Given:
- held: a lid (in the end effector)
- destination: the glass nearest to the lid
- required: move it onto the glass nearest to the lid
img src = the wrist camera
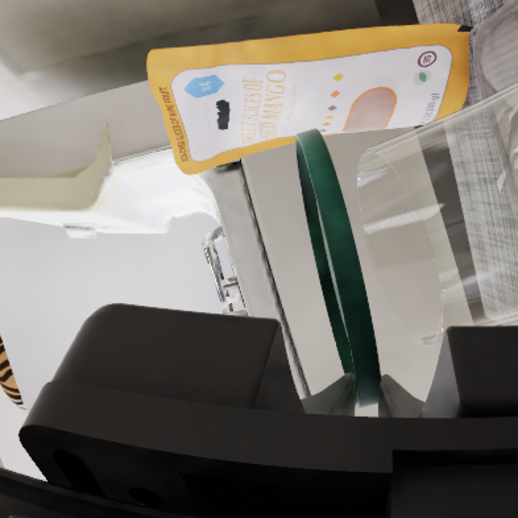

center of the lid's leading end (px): [343, 266]
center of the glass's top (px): [392, 249]
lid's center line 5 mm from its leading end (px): [328, 269]
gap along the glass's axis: 19 mm
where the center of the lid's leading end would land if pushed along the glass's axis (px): [396, 249]
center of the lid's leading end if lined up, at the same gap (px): [340, 265]
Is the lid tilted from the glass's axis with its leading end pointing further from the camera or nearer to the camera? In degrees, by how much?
6 degrees nearer
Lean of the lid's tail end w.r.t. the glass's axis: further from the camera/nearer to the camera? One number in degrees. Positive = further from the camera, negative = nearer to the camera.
6
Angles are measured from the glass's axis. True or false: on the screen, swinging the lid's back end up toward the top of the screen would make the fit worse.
True
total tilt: 8 degrees
